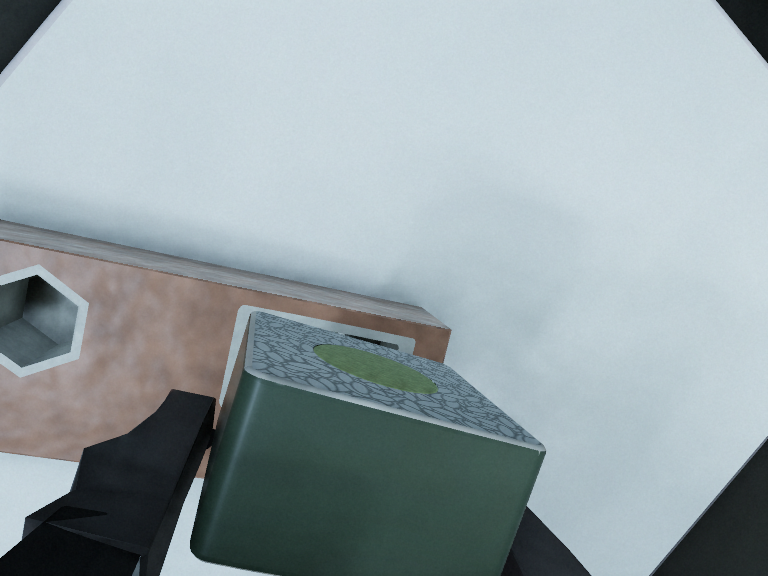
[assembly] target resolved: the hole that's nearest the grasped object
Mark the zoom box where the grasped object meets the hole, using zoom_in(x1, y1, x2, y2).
zoom_in(140, 186, 530, 576)
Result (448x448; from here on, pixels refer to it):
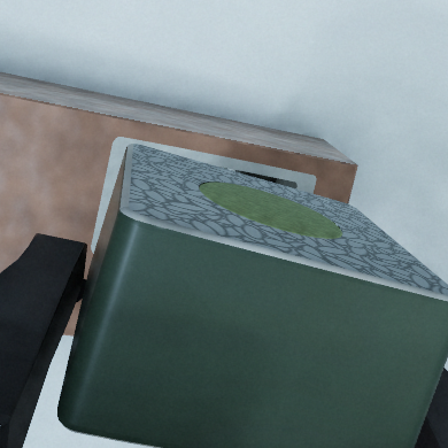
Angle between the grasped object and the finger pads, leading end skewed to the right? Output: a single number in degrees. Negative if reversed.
1
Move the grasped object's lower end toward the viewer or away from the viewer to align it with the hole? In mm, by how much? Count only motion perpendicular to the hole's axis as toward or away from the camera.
away, 11 mm
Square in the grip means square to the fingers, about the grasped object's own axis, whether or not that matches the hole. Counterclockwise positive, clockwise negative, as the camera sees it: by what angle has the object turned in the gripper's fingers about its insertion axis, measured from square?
-2°
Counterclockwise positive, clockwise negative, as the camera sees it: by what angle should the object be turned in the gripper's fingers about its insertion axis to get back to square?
2°
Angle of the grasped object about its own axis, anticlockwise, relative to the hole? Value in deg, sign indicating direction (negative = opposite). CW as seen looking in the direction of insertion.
-5
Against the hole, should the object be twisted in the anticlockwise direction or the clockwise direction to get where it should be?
anticlockwise
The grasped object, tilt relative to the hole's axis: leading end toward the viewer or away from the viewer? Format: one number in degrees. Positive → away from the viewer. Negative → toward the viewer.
-1
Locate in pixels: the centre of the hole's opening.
(206, 214)
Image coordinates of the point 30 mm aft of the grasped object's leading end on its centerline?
(255, 328)
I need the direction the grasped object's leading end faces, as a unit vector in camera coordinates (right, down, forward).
[-0.18, -0.16, 0.97]
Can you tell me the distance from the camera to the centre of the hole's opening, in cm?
14.9 cm
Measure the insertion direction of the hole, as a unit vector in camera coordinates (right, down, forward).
[-0.18, -0.15, 0.97]
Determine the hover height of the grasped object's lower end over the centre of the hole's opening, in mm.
47 mm
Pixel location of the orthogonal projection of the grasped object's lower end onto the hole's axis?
(225, 303)
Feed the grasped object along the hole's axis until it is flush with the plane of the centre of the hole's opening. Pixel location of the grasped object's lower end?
(206, 166)
